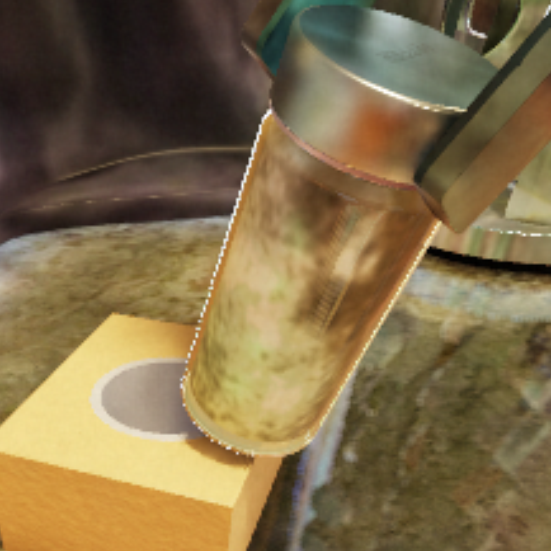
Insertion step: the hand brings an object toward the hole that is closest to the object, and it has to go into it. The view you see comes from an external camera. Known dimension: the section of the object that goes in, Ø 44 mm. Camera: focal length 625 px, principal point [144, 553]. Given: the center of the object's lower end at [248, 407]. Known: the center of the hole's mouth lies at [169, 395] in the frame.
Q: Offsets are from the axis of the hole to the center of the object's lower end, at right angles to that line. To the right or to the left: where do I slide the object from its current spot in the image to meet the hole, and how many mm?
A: To the left, 25.6 mm

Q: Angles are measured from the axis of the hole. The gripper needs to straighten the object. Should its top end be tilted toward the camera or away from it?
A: away

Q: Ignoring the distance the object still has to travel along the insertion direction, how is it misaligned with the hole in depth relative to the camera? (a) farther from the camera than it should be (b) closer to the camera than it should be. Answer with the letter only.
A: b

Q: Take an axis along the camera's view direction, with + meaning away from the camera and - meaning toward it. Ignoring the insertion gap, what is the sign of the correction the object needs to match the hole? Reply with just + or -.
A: +

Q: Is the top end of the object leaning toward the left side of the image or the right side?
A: Right side

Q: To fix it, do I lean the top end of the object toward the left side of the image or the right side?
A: Left side

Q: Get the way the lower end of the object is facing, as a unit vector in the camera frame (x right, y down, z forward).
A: [-0.19, 0.53, 0.83]

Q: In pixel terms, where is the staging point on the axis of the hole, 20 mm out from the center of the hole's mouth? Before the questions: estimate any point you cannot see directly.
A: [170, 338]

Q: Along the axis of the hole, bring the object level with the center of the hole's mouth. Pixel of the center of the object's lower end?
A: [246, 424]

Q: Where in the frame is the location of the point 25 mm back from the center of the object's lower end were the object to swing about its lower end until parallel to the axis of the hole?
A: [257, 329]

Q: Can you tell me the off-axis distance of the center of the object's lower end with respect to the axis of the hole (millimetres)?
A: 30.1

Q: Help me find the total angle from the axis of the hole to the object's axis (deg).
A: 17
